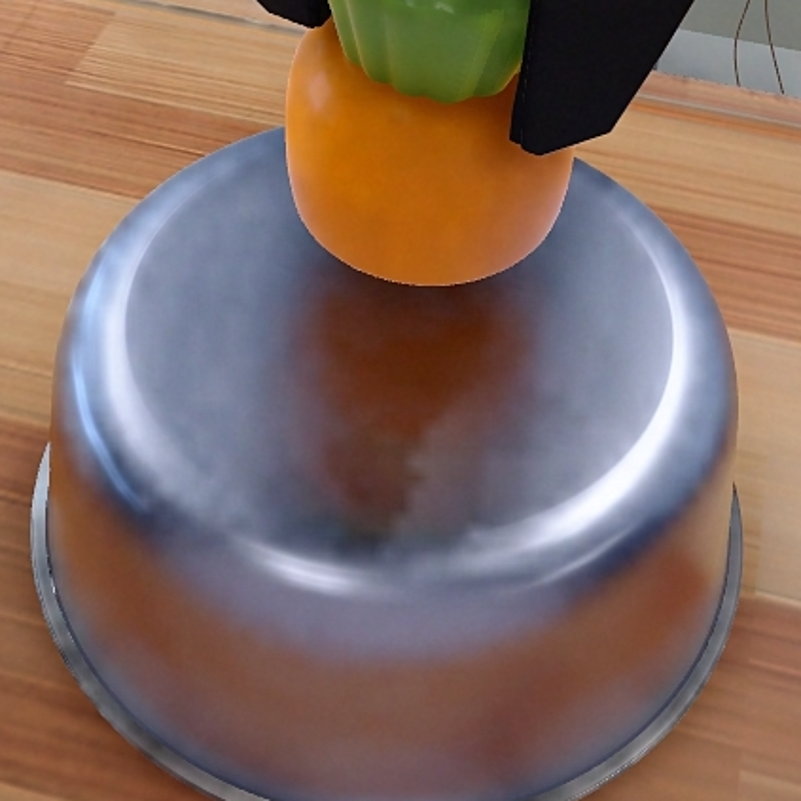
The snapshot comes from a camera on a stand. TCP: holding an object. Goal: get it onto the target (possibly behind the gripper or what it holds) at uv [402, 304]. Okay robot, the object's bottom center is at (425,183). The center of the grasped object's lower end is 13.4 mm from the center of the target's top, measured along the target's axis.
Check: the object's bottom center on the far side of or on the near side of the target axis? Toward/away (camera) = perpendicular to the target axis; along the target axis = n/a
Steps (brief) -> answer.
Bottom at (425,183), target at (402,304)
Gap along the axis ≈ 13.4 mm
Pushed straight on, it lands at (420,253)
Its miss has a component of 52.0 px to the far side
Scale that way ≈ 5.04 px/mm
Offset = 52.0 / 5.04 = 10.3 mm
So: Far side
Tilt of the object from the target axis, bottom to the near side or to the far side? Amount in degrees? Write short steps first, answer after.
If it were straight, the object would be seen about 49° from end-on
It's seen about 44° from end-on
Its back end leans 49 - 44 = 5° to the near side, so its bottom points to the far side
So: 5 degrees to the far side
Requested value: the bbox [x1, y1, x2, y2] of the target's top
[91, 110, 706, 572]
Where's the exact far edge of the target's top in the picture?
(415,110)
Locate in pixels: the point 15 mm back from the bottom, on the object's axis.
(433,100)
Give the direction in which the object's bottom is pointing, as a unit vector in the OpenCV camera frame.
[-0.07, 0.54, 0.84]
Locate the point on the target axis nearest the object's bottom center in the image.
(406,235)
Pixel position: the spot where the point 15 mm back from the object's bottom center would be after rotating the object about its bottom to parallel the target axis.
(431,93)
